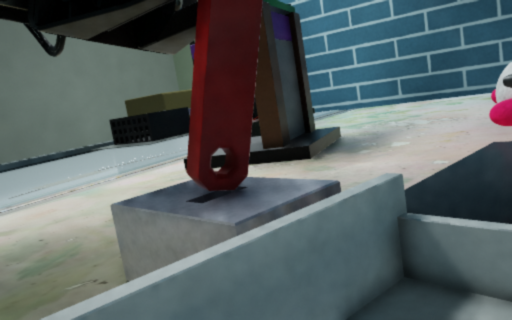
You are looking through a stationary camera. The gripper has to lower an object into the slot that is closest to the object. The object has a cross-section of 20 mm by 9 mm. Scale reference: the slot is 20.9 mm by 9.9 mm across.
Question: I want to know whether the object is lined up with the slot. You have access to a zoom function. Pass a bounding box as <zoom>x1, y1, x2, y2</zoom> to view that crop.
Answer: <zoom>70, 0, 350, 280</zoom>
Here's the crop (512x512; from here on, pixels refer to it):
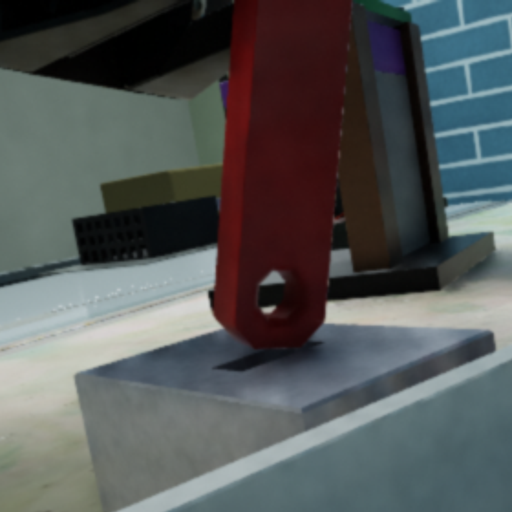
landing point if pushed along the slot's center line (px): x=269, y=354
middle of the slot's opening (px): x=269, y=354

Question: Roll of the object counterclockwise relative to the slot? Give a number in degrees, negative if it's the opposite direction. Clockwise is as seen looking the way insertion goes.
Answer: -10

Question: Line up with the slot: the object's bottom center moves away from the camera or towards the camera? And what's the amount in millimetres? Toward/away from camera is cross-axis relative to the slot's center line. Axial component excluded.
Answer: towards, 0.7 mm
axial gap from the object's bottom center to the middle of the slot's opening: 2.0 mm
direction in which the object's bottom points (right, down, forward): [-0.09, 0.99, 0.12]
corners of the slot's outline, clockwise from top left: x=210, y=368, x=293, y=340, x=325, y=342, x=241, y=371
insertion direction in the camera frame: [0.16, 0.98, 0.15]

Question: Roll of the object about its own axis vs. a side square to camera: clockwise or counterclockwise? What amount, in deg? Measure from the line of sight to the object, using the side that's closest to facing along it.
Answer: counterclockwise, 30°
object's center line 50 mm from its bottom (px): x=288, y=79
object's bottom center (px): x=267, y=344

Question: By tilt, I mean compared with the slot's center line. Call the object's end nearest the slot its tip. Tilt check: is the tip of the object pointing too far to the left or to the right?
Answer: left

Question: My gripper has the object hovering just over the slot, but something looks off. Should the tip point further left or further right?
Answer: Further right.
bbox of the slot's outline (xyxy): [210, 340, 325, 371]
